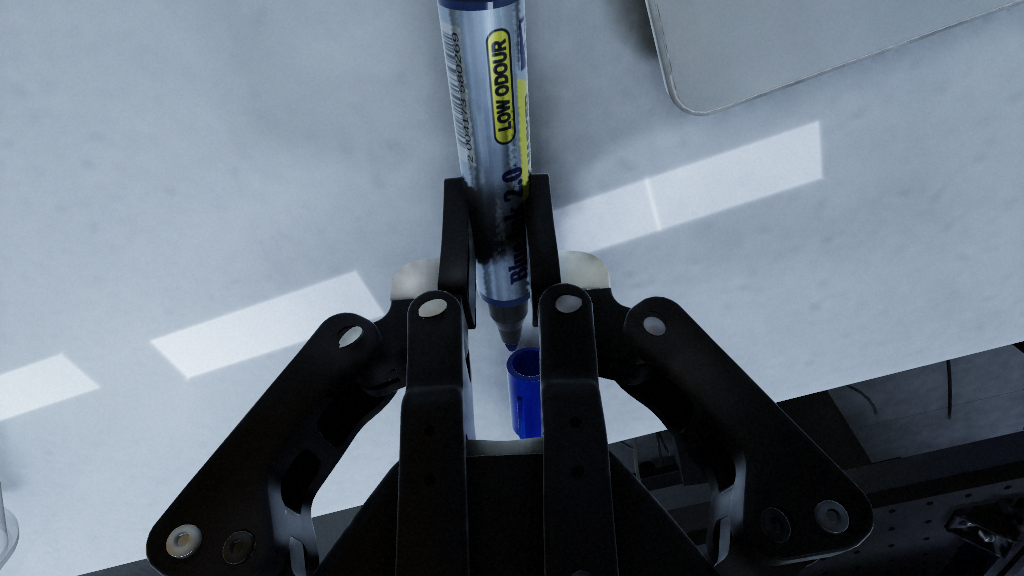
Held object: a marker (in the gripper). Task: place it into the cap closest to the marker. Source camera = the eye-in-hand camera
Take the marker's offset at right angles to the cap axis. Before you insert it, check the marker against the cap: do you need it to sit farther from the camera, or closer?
Farther
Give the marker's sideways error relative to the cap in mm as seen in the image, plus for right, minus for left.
-6.4 mm
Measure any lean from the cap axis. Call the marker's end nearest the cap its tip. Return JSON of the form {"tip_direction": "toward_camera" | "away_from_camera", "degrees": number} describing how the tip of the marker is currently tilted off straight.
{"tip_direction": "away_from_camera", "degrees": 8}
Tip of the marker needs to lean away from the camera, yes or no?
No
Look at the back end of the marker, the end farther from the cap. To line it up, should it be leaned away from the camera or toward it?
Away
